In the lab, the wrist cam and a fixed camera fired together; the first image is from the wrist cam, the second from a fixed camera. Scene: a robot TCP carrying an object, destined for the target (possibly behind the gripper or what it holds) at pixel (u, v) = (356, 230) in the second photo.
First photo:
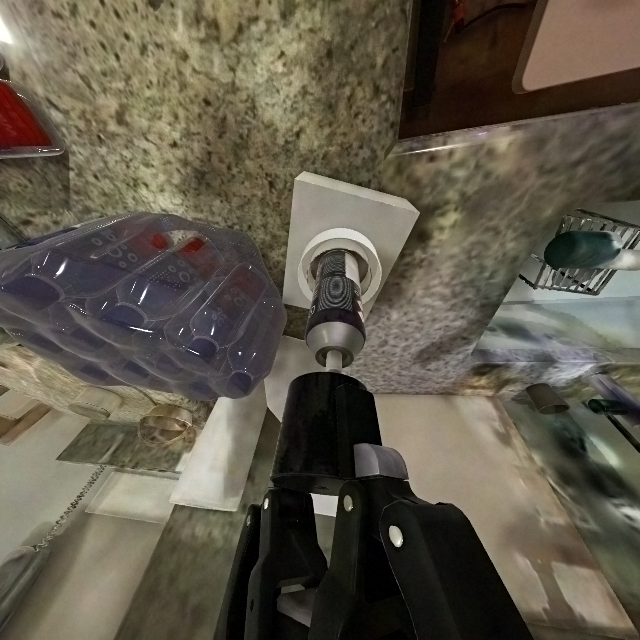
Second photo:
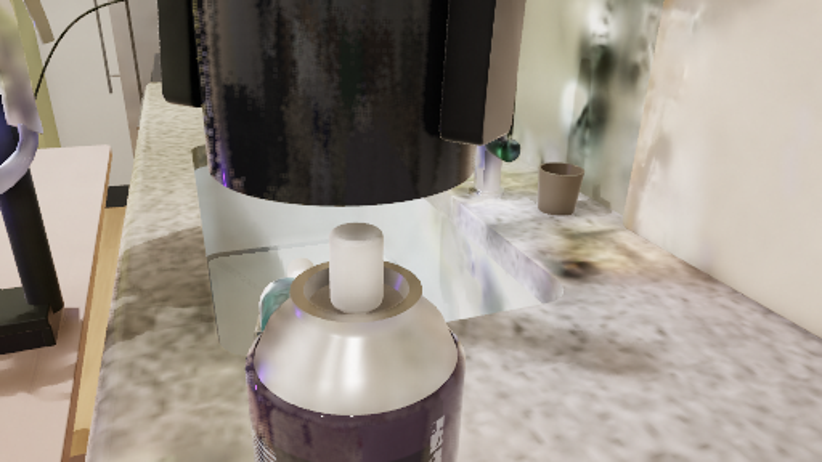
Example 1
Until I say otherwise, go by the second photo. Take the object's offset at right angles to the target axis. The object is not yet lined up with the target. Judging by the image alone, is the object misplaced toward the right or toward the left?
Toward the left
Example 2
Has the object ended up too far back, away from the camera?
No
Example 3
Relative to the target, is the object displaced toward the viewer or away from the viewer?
Toward the viewer
